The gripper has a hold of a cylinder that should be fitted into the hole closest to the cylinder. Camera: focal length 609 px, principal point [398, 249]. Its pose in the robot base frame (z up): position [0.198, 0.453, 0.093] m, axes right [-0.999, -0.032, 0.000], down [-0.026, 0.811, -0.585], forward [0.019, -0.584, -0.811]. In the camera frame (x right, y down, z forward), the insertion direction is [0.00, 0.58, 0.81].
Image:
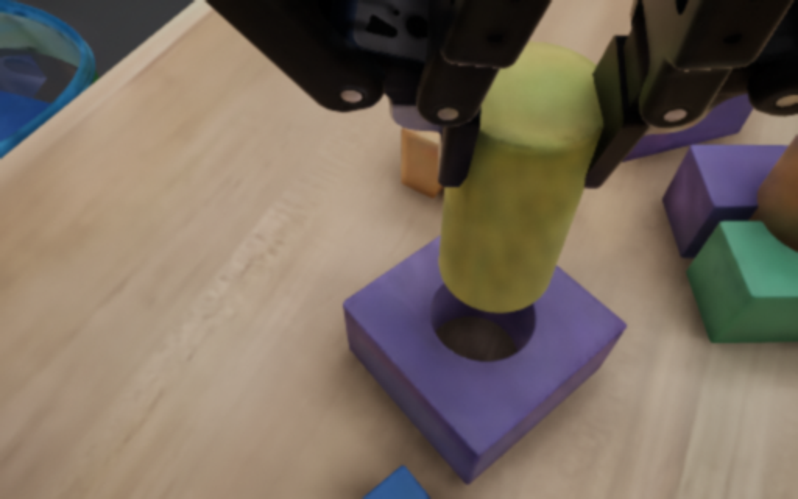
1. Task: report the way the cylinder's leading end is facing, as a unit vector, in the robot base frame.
[-0.01, -0.02, -1.00]
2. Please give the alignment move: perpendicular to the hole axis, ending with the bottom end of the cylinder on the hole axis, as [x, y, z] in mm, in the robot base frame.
[1.3, 3.8, 0.0]
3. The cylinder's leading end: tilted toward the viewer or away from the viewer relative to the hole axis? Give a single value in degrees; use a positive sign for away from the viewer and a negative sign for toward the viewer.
1
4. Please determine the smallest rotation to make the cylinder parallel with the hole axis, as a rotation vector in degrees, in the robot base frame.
[1, 0, 0]
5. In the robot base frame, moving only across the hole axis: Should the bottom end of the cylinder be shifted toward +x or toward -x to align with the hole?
+x
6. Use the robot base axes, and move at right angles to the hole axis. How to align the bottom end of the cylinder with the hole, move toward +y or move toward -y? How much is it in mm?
+y, 3.8 mm
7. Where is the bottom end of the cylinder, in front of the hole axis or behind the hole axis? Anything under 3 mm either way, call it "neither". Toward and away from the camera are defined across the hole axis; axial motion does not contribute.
Behind
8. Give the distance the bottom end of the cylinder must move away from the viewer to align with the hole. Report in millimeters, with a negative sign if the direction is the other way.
-4.0
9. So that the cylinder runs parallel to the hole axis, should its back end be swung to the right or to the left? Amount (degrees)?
0°
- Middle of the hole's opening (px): [482, 313]
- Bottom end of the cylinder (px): [494, 264]
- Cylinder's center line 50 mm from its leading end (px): [517, 163]
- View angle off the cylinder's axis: 34°
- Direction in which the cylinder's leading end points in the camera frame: [0.01, 0.57, 0.82]
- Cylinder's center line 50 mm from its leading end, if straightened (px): [518, 160]
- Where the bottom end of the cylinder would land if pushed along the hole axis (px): [485, 304]
